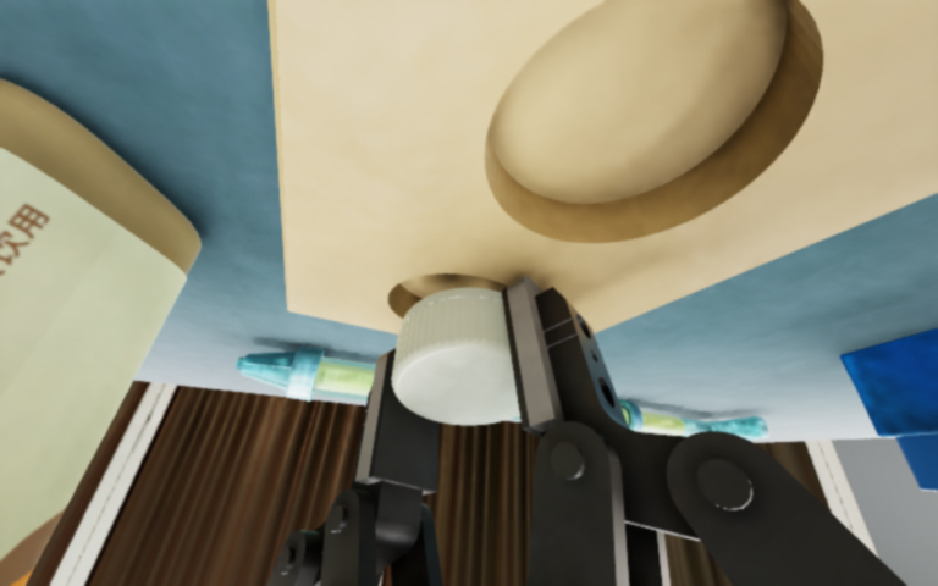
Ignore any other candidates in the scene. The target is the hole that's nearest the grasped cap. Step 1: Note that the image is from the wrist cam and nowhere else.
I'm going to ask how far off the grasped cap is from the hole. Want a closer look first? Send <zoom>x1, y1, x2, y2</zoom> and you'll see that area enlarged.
<zoom>310, 170, 590, 450</zoom>
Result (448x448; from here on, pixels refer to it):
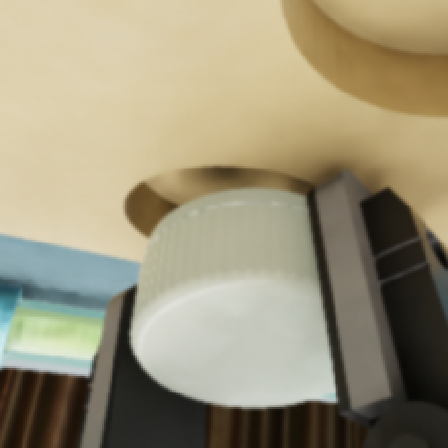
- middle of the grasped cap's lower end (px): (254, 267)
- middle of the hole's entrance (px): (237, 223)
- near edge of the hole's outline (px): (239, 166)
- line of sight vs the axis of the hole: 65 degrees
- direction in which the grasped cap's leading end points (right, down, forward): [0.00, -0.69, 0.73]
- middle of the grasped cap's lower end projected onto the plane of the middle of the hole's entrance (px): (257, 224)
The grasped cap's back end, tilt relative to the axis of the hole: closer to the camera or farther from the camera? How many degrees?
closer, 19 degrees
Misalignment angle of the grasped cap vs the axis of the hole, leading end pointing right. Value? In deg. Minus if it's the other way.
-3
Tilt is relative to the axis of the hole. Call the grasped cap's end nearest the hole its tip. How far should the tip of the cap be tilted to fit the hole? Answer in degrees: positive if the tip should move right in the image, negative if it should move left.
+3°
